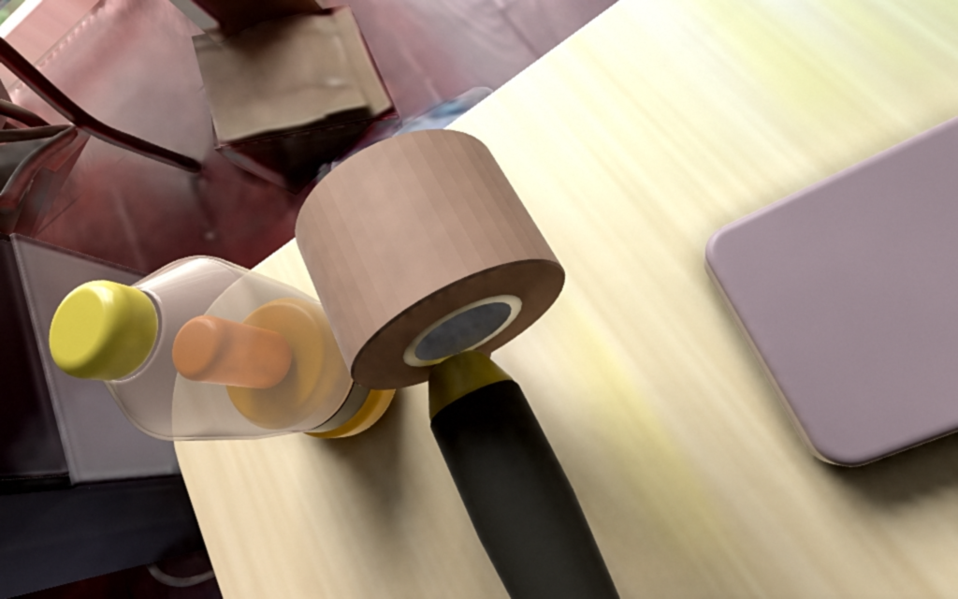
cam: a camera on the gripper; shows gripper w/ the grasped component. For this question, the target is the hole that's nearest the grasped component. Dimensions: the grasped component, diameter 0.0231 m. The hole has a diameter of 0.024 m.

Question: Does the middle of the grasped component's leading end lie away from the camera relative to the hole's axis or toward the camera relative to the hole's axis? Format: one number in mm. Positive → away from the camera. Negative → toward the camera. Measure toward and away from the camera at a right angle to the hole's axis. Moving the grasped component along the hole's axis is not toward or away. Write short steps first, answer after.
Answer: Leading end at x=452, y=359, hole at x=464, y=332
Gap along the axis ≈ 0.6 mm
Pushed straight in, it lands at x=451, y=357
Its miss has a component of 16.1 px away from the camera
Scale that way ≈ 1.31 px/mm
Offset = 16.1 / 1.31 = 12.3 mm
=> 12.3
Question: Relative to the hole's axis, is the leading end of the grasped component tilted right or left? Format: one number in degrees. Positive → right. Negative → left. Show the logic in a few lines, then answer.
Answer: Leading end at x=452, y=359
50 mm back along its center line: x=550, y=563
If it were straight, that would be at x=553, y=562
The difference has a component of 2.8 px left
At about 4.75 px/mm, that's 2.8 / 4.75 = 0.6 mm
Its rear end leans asin(0.6 / 50) = 1° that way, so its leading end points right
=> 1
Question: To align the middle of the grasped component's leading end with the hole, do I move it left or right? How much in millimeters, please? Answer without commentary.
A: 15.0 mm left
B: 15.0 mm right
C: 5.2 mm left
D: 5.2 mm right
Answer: D
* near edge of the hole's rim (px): x=456, y=315
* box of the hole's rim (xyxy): [414, 302, 511, 360]
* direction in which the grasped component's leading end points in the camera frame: [-0.43, -0.82, 0.36]
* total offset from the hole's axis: 13.3 mm
